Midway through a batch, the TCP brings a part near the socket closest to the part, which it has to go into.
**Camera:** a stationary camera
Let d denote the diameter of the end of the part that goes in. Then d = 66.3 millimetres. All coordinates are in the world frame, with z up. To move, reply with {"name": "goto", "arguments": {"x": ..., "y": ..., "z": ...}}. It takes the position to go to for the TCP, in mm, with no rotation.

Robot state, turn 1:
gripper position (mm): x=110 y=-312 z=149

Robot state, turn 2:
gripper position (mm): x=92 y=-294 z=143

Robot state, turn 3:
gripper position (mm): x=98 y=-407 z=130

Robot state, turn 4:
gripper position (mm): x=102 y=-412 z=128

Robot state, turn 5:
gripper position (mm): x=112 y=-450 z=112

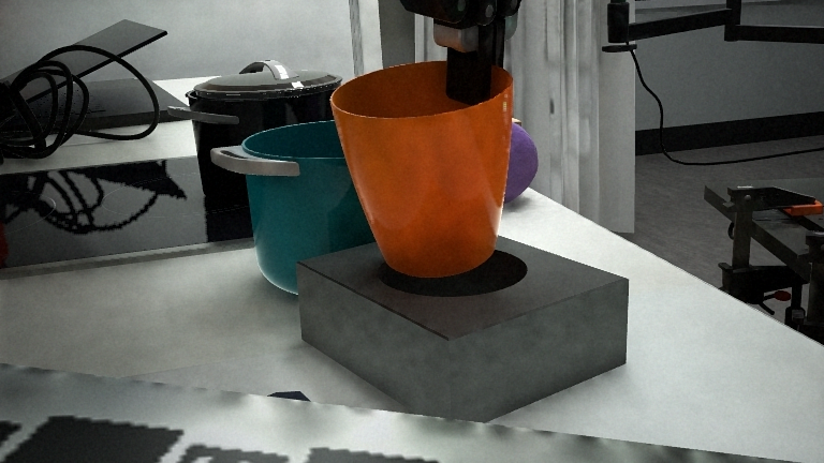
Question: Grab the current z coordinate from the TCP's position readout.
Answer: 112 mm
